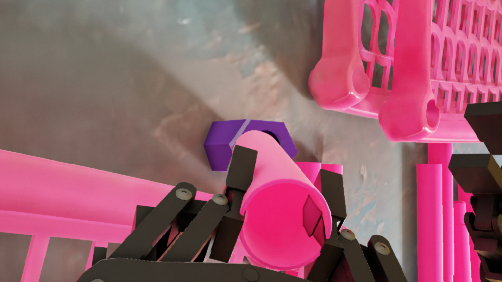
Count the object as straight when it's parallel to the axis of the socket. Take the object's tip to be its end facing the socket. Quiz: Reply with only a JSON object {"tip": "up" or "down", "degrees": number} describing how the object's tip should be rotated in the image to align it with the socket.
{"tip": "down", "degrees": 4}

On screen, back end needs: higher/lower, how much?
Higher, 4°

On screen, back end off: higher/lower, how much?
Lower, 4°

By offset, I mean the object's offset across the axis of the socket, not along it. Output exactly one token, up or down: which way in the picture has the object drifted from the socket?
up

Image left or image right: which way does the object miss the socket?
Image left

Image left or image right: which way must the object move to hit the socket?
Image right

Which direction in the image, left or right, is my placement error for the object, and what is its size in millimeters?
Left, 11 mm

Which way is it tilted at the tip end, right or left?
right

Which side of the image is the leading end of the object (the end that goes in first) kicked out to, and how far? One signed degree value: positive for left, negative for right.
-4°

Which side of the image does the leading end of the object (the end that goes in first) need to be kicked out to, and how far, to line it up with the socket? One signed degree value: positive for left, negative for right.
4°
